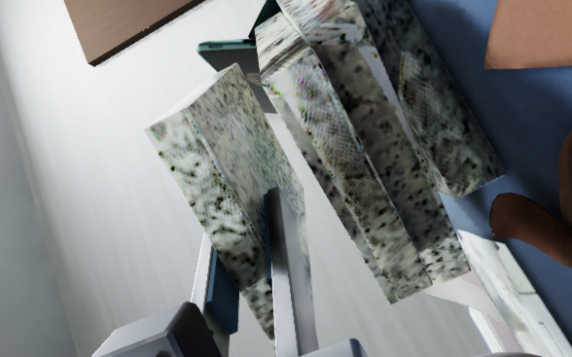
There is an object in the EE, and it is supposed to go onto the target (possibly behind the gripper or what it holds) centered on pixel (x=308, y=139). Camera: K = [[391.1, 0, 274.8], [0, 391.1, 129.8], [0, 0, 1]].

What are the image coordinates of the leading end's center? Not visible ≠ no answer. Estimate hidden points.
(267, 165)
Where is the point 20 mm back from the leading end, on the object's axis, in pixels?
(237, 179)
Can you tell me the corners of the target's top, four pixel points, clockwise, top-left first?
(253, 28), (330, 165), (390, 307), (257, 78)
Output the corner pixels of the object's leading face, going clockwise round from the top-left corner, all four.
(185, 108), (236, 60), (305, 191), (317, 335)
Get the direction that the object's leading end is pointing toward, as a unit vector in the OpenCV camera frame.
[0.89, -0.42, -0.17]
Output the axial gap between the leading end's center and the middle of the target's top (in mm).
28.7 mm
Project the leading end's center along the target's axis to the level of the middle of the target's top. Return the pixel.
(311, 142)
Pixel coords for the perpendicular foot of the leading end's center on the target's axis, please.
(262, 163)
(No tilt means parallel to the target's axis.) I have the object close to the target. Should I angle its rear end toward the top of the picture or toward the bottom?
Bottom
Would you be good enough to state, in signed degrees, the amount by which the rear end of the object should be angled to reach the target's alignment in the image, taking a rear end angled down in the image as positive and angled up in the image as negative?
+3°
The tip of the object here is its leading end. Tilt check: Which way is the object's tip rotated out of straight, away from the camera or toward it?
The tip is rotated 2° toward the camera.
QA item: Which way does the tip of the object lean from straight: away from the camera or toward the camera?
The tip leans 2° toward the camera.
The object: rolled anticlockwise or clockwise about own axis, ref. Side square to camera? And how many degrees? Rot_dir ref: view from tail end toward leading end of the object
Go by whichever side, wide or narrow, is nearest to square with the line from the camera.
Clockwise, 19°
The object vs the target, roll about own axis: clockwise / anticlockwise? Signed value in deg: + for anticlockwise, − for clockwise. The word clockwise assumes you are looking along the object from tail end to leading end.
6
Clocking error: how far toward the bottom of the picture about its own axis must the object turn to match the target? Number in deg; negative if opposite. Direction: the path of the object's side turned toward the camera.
6
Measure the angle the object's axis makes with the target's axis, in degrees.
4°
